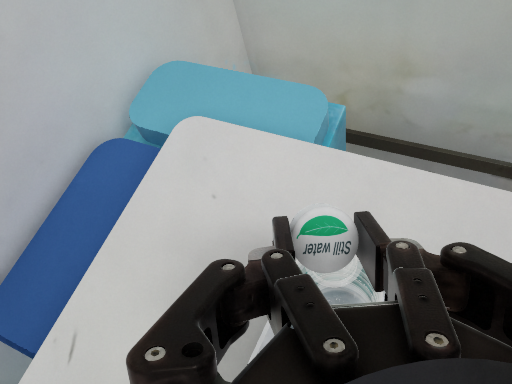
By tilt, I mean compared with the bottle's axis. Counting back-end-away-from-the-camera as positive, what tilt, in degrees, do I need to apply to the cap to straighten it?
31 degrees
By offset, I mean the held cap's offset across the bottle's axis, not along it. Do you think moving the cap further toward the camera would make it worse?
No
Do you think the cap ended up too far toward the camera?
No
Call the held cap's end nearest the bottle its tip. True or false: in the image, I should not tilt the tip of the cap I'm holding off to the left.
True
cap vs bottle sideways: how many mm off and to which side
5 mm, left
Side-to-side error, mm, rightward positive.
-5 mm
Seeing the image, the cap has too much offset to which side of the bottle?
The left
